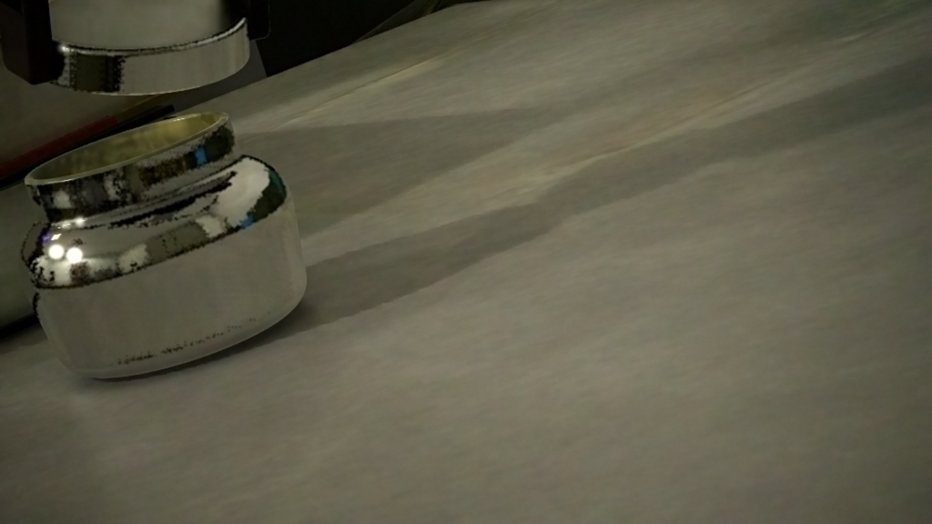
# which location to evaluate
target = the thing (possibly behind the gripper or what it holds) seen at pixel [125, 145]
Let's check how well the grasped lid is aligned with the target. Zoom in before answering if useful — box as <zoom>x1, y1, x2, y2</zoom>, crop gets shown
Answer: <zoom>0, 0, 420, 420</zoom>
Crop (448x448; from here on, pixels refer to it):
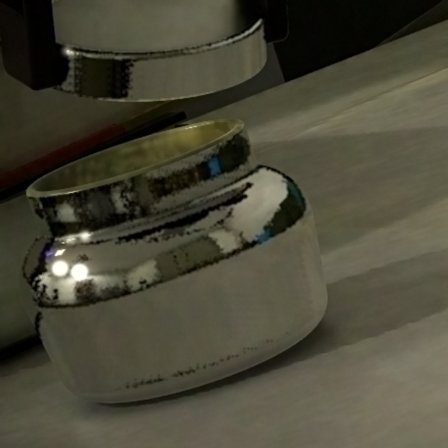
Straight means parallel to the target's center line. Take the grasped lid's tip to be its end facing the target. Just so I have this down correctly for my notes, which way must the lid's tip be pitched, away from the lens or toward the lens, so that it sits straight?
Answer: Toward
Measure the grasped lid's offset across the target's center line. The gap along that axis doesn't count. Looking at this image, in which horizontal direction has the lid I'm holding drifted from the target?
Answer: To the right.
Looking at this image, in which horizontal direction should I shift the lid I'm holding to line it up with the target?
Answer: To the left.
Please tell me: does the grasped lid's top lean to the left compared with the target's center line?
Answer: no
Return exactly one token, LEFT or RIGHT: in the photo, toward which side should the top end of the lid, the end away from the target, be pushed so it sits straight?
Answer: LEFT
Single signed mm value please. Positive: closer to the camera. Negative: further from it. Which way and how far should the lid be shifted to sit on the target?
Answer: 14.1
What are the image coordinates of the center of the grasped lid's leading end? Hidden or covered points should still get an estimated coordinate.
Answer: [150, 62]
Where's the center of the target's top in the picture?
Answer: [134, 154]
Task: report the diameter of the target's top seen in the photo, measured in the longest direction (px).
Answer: 228 px
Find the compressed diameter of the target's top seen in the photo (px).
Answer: 31 px
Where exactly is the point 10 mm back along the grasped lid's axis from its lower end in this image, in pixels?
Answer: [148, 27]
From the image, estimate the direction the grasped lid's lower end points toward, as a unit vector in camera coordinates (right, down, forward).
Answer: [0.00, 0.92, 0.40]
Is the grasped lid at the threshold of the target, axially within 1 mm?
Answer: no
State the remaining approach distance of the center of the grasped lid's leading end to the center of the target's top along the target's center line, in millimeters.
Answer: 20.9 mm
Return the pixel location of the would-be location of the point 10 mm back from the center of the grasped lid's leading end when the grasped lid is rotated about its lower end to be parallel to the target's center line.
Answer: [138, 27]
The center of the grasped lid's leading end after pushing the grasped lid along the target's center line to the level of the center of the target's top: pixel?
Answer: [174, 134]
